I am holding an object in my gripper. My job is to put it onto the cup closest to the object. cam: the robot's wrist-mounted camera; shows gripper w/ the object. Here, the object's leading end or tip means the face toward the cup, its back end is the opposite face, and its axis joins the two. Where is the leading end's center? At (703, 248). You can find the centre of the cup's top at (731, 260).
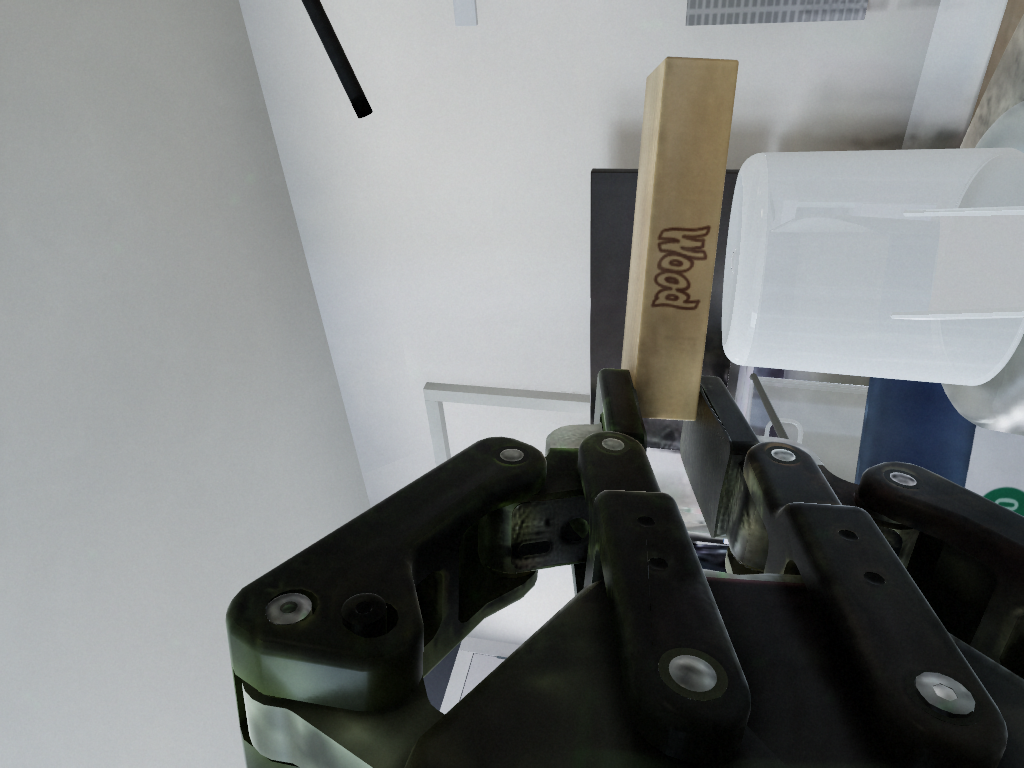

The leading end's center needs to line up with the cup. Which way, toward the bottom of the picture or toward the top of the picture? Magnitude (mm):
Down, 2.5 mm
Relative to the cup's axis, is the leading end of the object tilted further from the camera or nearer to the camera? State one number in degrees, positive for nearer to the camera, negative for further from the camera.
-11
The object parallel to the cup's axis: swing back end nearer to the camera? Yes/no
No
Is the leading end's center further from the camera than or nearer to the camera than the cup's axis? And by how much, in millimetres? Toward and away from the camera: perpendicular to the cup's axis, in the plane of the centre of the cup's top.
Can't tell exactly from this view: probably between 2.0 mm further and 14.0 mm further. A closer look or another angle would help.
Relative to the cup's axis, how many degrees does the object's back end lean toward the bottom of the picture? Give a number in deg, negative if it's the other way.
-1
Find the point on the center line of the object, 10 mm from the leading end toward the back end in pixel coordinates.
(658, 246)
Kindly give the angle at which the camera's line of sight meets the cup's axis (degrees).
86°
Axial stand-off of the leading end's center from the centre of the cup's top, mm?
5.8 mm
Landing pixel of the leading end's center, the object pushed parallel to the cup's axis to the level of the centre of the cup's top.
(730, 249)
